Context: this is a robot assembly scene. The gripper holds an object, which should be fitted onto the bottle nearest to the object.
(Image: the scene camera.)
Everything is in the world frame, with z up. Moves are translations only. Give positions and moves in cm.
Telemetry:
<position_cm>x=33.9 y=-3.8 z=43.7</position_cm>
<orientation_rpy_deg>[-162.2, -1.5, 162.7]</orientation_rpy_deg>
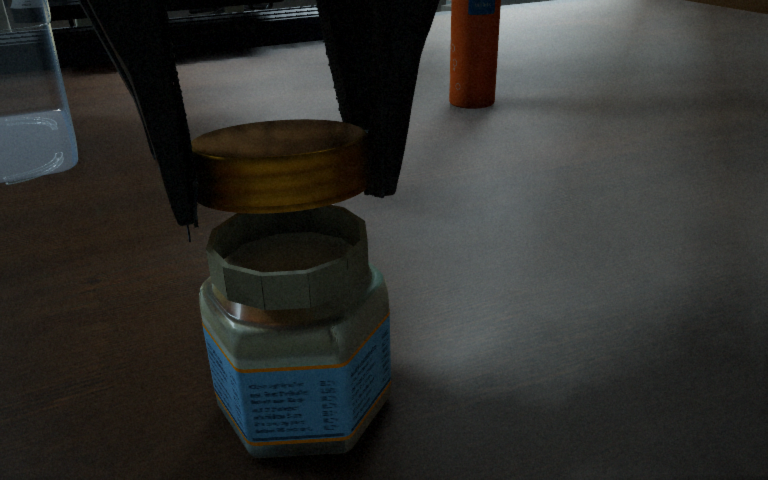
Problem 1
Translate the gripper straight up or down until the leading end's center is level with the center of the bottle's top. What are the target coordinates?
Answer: x=33.9 y=-3.8 z=43.0
